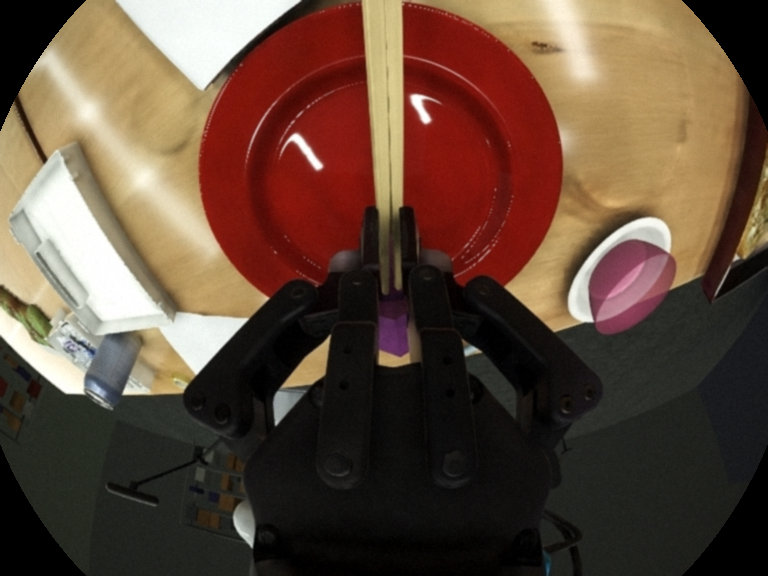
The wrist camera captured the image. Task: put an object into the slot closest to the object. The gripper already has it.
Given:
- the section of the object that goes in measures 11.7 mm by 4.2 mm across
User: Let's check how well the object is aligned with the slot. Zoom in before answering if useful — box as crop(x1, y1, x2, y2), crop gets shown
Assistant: crop(350, 220, 450, 320)
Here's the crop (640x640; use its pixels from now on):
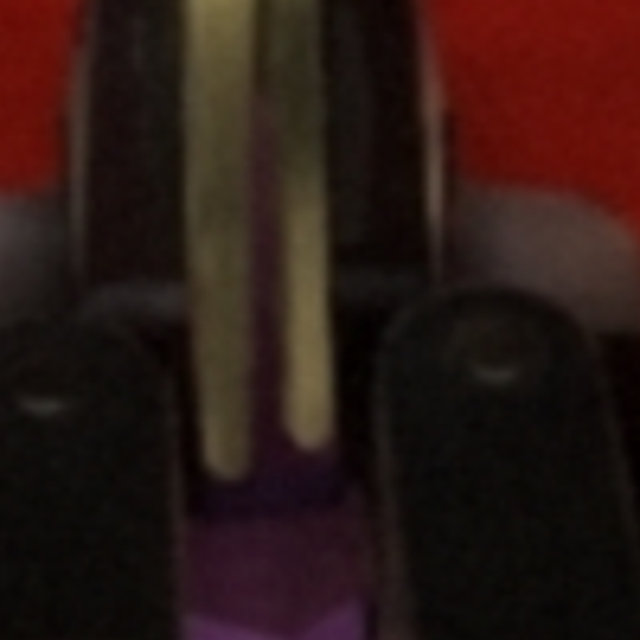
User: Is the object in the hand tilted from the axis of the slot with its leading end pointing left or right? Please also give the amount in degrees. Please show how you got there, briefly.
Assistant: Leading end at (268, 447)
30 mm back along its center line: (261, 169)
If it were straight, that would be at (221, 168)
The difference has a component of 38.9 px right
At about 13.3 px/mm, that's 38.9 / 13.3 = 2.9 mm
Its tail end leans asin(2.9 / 30) = 6° that way, so its leading end points left
So: 6° left
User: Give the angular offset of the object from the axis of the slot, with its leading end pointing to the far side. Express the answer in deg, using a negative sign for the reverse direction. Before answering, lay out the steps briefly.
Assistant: If it were straight, the object would be seen about 45° from end-on
It's seen about 44° from end-on
Its tail end leans 45 - 44 = 1° to the near side, so its leading end points to the far side
So: +1
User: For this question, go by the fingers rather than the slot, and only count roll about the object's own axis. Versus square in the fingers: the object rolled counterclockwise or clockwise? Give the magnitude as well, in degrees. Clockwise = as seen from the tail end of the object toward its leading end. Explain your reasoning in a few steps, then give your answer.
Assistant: Across its leading end, its midline runs from (207, 469) to (327, 424)
Square in the fingers, that would run from (201, 448) to (334, 445)
So it's rolled about 26° counterclockwise
So: 26° counterclockwise
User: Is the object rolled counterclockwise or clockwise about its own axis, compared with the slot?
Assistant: Counterclockwise
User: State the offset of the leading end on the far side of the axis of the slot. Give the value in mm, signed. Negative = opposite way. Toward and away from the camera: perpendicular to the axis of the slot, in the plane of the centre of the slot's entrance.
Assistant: +2.0
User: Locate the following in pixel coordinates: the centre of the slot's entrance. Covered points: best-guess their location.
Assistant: (270, 493)
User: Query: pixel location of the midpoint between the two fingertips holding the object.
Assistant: (255, 24)
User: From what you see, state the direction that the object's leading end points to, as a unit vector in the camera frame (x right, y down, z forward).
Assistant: [0.04, 0.70, 0.72]
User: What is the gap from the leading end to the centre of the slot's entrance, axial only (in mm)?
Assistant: 3.7
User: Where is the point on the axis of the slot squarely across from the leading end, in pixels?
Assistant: (265, 463)
